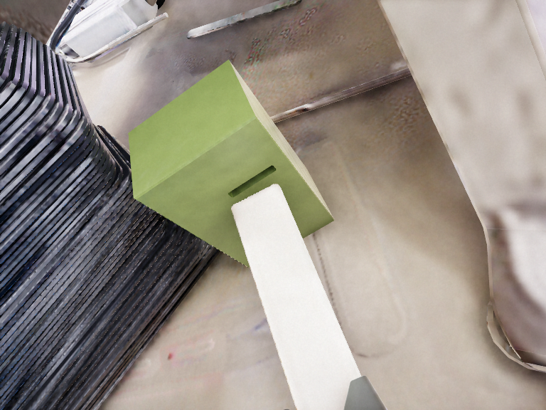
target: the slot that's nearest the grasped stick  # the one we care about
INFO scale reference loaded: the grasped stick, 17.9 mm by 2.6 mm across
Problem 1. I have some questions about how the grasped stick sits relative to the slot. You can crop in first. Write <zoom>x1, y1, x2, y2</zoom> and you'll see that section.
<zoom>70, 120, 340, 390</zoom>
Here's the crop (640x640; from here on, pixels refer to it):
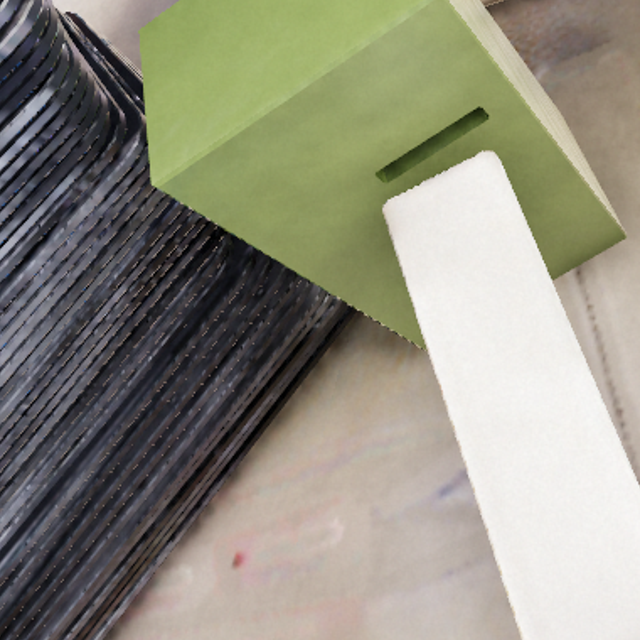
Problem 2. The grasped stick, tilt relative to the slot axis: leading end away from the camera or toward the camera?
toward
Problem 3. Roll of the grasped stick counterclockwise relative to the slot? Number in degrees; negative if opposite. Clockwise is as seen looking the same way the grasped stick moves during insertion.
-5
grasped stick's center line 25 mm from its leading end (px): (498,337)
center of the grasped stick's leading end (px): (438,178)
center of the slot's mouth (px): (431,146)
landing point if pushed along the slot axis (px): (426,148)
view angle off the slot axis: 48°
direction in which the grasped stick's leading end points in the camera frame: [-0.33, -0.81, 0.49]
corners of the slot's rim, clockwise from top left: (373,173), (480,105), (491,117), (385,184)
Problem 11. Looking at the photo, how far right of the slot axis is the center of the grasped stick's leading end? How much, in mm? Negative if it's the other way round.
-1
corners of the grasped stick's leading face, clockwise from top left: (379,203), (491,144), (497,153), (387,210)
